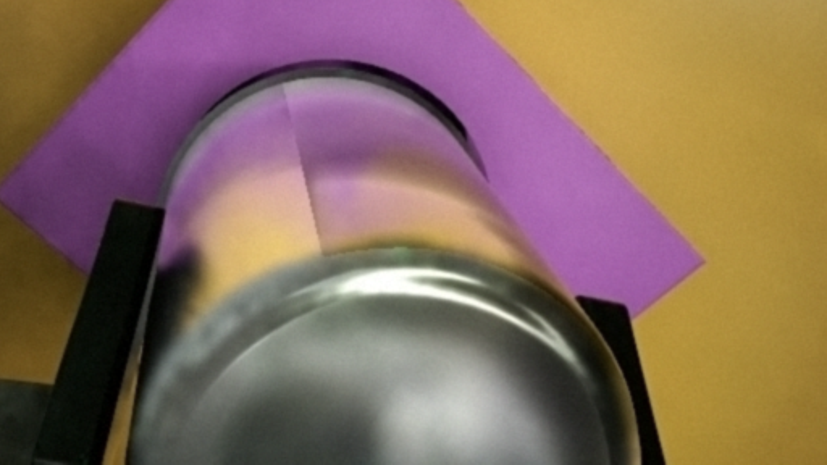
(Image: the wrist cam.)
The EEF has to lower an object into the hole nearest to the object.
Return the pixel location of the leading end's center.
[324, 236]

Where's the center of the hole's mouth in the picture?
[329, 218]

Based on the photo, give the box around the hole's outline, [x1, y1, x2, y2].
[169, 59, 491, 359]

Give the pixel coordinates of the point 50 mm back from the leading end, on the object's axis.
[349, 336]

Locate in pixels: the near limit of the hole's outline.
[335, 59]

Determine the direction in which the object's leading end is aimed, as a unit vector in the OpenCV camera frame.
[-0.05, -0.22, 0.97]

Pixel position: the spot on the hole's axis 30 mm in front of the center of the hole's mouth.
[327, 281]

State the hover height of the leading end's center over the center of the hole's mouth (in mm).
10.5 mm

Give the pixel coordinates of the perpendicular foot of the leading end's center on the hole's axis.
[328, 238]

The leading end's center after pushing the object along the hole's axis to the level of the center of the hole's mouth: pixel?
[325, 216]

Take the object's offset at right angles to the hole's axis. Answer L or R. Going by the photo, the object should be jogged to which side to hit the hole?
R

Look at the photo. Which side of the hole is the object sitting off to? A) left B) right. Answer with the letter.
A

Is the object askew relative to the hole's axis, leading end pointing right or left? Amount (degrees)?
left, 5°

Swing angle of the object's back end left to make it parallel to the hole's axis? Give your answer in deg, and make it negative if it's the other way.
5

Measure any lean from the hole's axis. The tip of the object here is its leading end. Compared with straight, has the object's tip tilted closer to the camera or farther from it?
Farther from the camera.

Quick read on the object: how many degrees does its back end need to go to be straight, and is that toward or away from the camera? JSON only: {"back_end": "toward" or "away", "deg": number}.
{"back_end": "away", "deg": 7}
